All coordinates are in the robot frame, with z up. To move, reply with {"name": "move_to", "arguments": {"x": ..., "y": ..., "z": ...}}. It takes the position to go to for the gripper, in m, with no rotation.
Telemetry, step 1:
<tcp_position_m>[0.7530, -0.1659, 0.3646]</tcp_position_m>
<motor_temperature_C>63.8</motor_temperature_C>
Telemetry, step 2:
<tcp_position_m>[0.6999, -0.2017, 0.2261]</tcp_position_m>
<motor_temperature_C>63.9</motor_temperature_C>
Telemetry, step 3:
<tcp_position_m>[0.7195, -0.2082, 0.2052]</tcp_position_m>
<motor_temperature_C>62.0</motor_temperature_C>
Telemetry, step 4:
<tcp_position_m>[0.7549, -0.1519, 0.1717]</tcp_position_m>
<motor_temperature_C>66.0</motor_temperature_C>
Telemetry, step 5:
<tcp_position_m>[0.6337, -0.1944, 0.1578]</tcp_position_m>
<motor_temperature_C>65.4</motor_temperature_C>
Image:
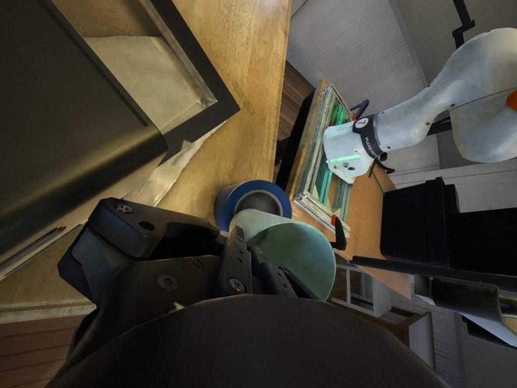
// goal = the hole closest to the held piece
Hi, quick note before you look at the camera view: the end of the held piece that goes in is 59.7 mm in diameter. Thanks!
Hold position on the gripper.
{"name": "move_to", "arguments": {"x": 0.6337, "y": -0.1944, "z": 0.1578}}
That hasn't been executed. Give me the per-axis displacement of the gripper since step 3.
[-0.0858, 0.0138, -0.0474]
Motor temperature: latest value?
65.4 C
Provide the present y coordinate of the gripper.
-0.1944
